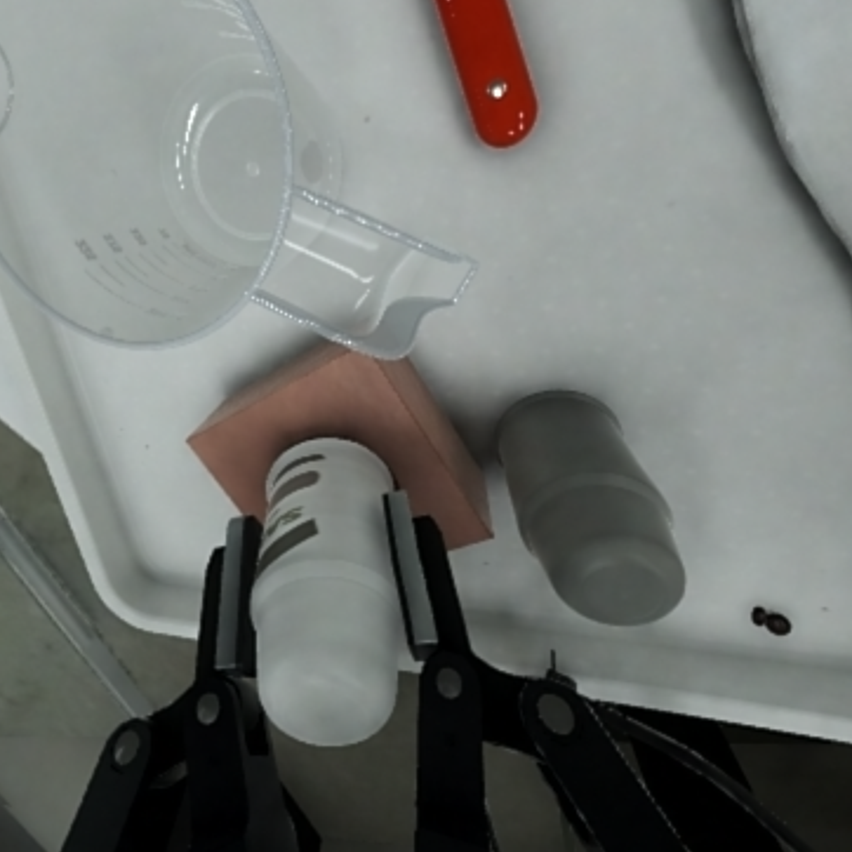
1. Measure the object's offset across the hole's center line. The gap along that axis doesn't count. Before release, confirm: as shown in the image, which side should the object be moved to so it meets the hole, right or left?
Right

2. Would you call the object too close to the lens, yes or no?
Yes

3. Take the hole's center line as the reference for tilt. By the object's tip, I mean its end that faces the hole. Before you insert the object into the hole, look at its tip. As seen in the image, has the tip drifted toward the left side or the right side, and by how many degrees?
The left side, 12 degrees
